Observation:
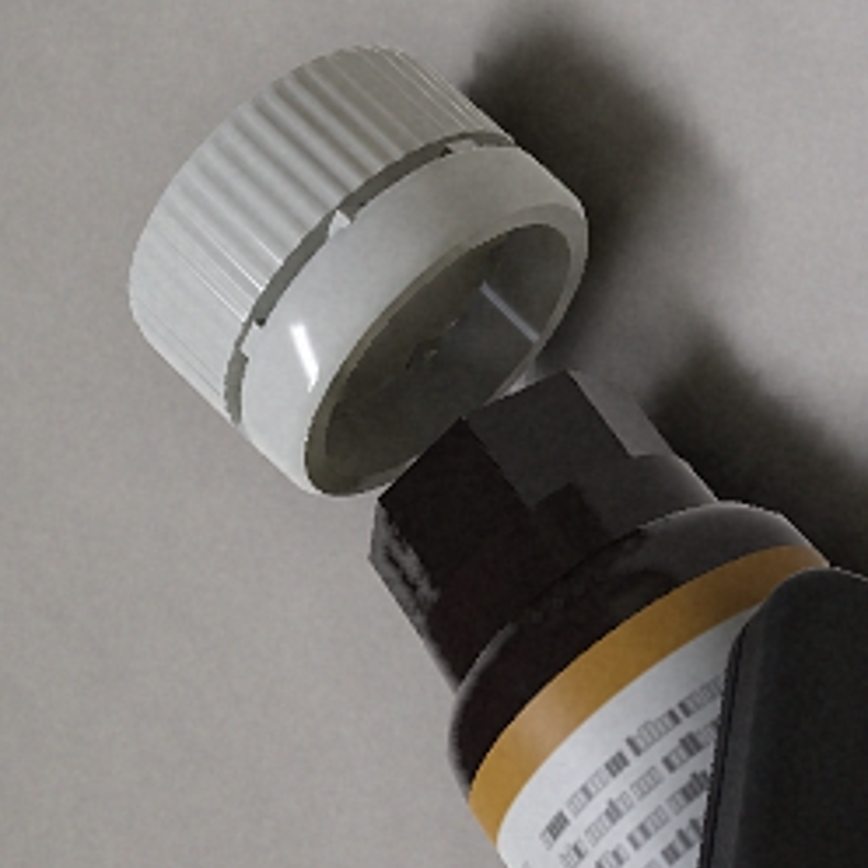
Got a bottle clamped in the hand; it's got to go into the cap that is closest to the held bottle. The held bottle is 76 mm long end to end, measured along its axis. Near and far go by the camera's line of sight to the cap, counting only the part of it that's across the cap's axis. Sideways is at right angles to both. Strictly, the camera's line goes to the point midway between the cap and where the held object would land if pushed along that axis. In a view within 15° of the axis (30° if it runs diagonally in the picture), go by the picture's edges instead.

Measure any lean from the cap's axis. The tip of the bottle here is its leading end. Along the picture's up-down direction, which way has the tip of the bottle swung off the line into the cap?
Upward
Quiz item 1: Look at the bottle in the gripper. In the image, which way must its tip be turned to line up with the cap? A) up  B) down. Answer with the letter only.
B
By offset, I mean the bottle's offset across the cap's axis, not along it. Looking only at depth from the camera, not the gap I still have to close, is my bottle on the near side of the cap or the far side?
It's on the far side.
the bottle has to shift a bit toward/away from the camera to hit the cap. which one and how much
toward, 6.9 mm
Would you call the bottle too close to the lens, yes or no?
No
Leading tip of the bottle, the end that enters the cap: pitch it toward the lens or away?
Toward the lens
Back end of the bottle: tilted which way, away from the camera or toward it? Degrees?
Toward the camera, 5°
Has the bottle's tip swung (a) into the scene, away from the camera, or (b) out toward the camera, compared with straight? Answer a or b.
a
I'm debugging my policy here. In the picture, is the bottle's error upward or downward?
Downward
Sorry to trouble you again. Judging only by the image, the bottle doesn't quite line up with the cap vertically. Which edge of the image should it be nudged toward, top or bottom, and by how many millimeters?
Top, 3.2 mm
